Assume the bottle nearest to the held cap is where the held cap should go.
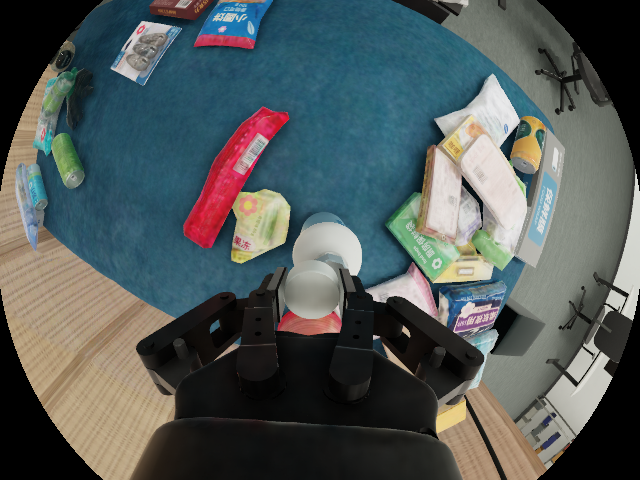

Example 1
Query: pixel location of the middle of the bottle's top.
(330, 277)

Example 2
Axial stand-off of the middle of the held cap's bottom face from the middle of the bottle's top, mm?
19.0 mm

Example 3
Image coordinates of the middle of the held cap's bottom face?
(312, 284)

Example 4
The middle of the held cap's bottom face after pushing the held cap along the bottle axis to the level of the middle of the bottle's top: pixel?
(312, 273)

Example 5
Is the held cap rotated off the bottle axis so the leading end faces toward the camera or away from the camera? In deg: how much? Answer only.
Toward, 1.3°

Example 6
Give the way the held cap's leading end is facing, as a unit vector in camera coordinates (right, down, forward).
[-0.02, -0.28, 0.96]

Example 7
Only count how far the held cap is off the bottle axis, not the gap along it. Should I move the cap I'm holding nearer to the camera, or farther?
I should move it farther.

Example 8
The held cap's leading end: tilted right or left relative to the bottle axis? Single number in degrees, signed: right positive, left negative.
0.3

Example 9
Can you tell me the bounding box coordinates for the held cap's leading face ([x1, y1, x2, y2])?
[286, 260, 338, 306]

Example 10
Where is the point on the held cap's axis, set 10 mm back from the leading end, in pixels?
(312, 291)

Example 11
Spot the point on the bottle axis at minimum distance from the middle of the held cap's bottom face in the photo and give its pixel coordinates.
(332, 288)
